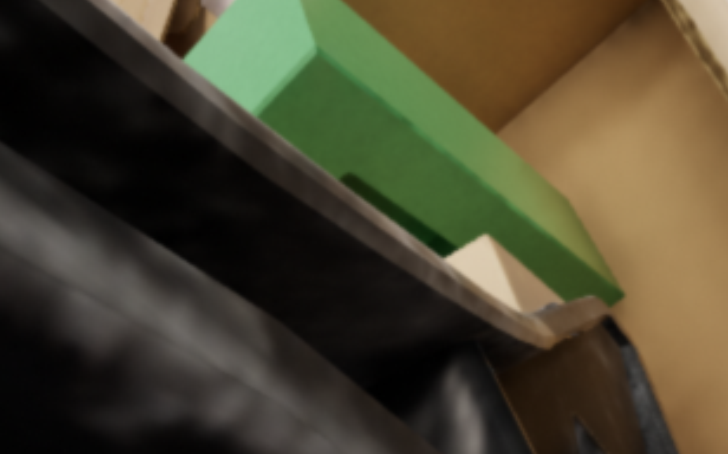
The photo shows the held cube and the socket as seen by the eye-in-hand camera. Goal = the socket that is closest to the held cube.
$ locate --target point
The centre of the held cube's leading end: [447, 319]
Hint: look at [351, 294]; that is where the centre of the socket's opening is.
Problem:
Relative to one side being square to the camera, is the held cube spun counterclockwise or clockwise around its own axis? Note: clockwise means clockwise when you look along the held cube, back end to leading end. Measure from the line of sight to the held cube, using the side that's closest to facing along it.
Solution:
Counterclockwise
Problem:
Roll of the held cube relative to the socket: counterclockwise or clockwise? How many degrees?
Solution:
7° clockwise
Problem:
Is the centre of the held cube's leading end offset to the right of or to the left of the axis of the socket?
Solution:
Right
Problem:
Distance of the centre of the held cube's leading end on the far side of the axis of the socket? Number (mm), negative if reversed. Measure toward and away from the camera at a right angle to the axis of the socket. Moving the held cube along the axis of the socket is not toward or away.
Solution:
-4
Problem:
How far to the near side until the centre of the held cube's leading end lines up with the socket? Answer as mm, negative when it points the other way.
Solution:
-4
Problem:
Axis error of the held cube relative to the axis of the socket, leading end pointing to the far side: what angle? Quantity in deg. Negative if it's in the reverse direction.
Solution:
-13
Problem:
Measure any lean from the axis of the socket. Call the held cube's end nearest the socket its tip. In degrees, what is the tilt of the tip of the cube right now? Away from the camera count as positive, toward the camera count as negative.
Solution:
-13°
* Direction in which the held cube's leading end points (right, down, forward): [-0.28, -0.83, 0.49]
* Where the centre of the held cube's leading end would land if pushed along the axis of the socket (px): [420, 250]
